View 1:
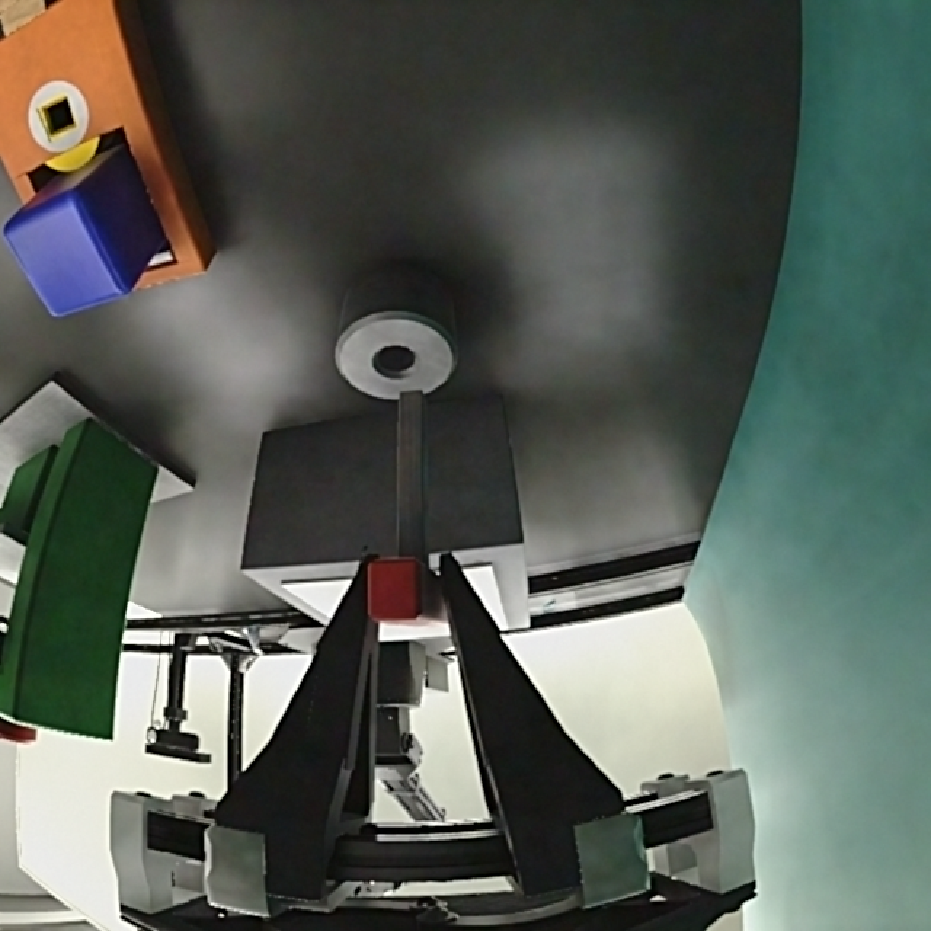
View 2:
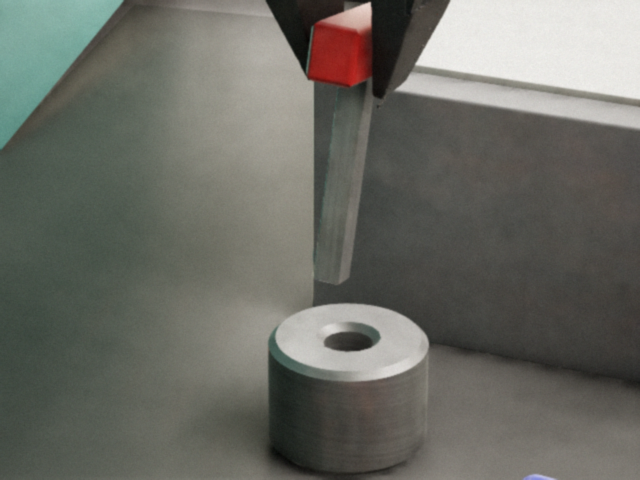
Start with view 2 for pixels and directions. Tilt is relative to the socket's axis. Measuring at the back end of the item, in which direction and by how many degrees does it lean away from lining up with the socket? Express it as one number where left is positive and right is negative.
-7°

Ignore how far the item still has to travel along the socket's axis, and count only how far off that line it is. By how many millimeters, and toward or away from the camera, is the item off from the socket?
3.4 mm away from the camera.

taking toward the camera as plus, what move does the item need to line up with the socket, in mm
+3.4 mm

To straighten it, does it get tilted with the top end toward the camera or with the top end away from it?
Top toward

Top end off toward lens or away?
away

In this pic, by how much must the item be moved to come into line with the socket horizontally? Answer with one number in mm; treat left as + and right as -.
-4.9 mm

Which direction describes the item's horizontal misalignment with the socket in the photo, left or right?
Left
